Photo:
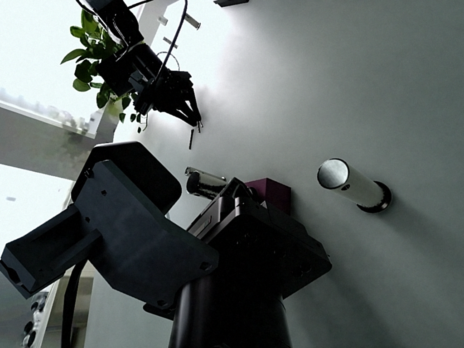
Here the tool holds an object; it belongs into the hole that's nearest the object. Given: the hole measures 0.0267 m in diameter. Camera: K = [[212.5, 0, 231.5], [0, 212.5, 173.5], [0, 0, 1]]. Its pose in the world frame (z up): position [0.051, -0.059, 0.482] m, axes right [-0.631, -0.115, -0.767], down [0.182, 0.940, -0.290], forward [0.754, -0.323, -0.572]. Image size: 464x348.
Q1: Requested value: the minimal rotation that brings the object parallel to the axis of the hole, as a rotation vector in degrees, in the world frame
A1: [1, 4, 0]

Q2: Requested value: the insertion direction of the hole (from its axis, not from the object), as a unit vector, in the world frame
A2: [0.00, 0.00, -1.00]

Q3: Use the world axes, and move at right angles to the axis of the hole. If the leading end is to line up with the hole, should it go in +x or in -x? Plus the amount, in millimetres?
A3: +x, 0.1 mm

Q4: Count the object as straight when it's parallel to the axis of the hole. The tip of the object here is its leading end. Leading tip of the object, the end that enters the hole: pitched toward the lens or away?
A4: Away

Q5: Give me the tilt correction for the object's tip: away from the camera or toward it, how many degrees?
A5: Toward the camera, 4°
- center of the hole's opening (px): [248, 199]
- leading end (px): [245, 199]
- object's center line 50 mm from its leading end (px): [206, 186]
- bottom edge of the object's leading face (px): [242, 211]
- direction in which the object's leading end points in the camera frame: [0.72, 0.29, 0.62]
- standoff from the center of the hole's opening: 3.7 mm
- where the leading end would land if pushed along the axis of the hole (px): [248, 200]
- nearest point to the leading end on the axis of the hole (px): [245, 198]
